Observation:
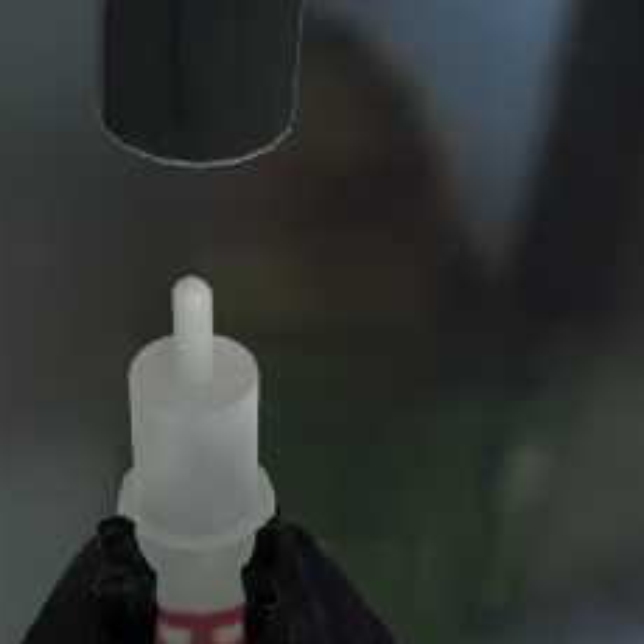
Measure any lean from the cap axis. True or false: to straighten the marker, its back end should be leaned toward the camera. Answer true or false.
false

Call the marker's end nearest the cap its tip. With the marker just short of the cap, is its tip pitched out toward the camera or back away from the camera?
Back away from the camera

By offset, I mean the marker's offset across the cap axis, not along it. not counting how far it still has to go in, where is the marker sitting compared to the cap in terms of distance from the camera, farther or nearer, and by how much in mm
nearer, 2.7 mm

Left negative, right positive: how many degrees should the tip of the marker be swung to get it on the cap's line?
3°

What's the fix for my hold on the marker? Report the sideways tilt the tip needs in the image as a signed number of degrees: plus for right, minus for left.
3°
